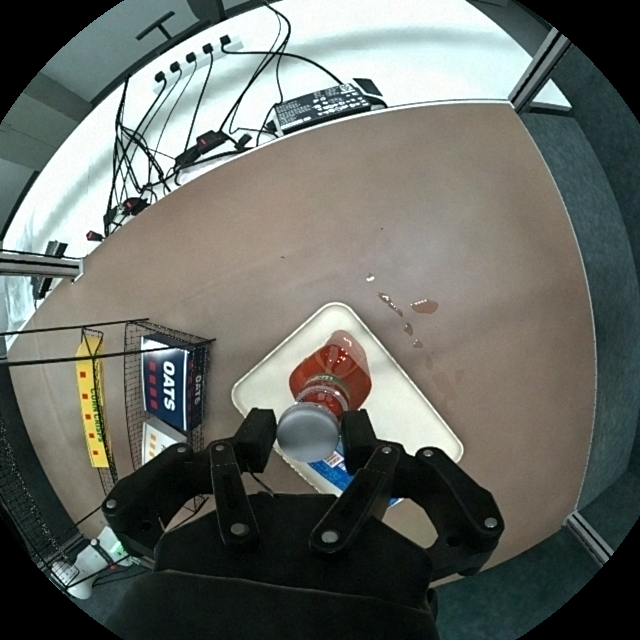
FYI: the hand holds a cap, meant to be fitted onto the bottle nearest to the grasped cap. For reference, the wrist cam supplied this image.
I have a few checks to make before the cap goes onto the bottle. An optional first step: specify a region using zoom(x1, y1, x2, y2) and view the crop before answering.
zoom(230, 360, 350, 480)
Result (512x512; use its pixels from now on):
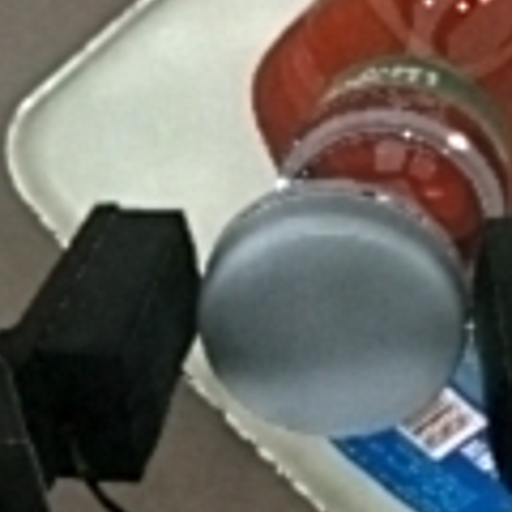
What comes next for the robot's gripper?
Tilt the cap's rear end 7° left, pivoting on its leading end. Move the cap 3.4 mm right and 2.3 mm to the near side. Then slide it straight on.
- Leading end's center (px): (335, 297)
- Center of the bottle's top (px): (376, 251)
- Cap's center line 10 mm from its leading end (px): (331, 331)
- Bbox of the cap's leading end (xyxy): [204, 179, 468, 402]
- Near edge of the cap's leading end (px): (376, 185)
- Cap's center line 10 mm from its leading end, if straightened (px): (323, 328)
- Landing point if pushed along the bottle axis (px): (351, 256)
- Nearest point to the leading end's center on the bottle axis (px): (361, 292)
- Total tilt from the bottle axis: 7°
